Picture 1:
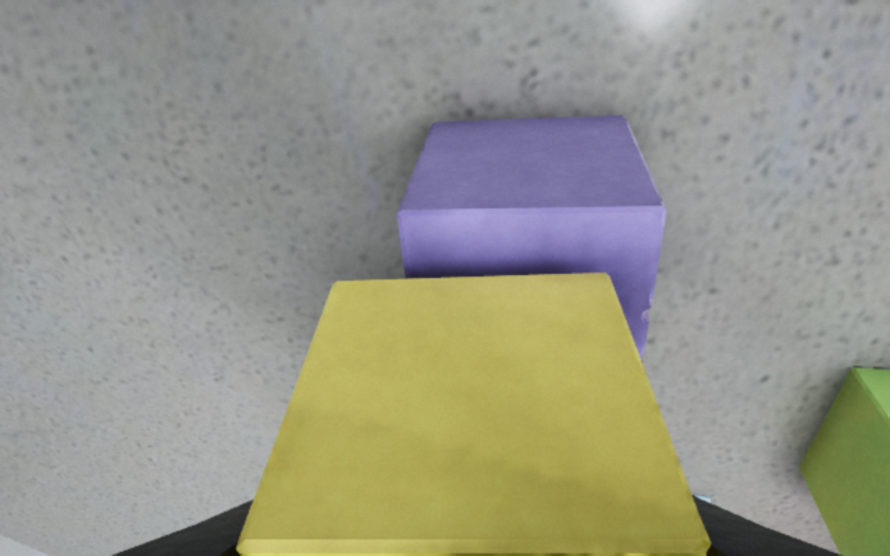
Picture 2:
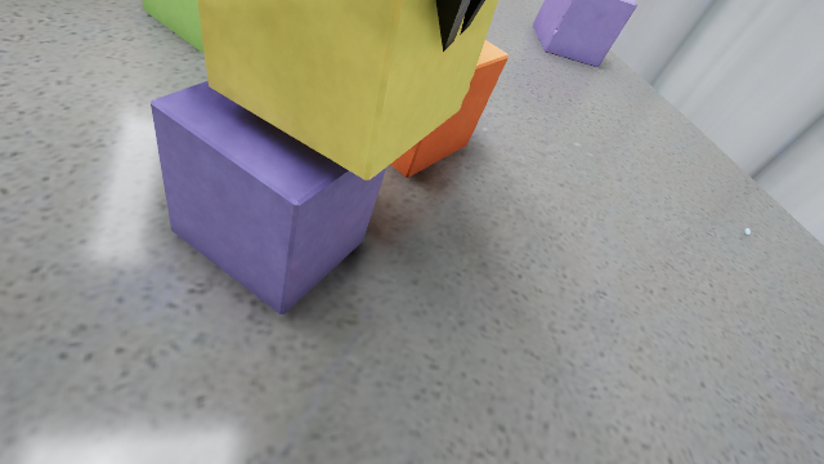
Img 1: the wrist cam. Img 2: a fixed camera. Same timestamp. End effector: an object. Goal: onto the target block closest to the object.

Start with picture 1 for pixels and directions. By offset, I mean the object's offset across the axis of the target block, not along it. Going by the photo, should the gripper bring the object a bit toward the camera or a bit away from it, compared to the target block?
A bit toward the camera, 14 mm.

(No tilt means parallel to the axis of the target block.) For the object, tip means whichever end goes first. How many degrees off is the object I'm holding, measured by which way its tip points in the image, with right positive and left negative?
-4°

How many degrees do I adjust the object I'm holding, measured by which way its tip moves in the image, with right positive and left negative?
4°

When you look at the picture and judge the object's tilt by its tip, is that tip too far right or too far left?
The tip is too far left.

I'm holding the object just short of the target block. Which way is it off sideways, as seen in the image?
Left.

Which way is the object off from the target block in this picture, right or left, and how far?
Left, 11 mm

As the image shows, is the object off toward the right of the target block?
No
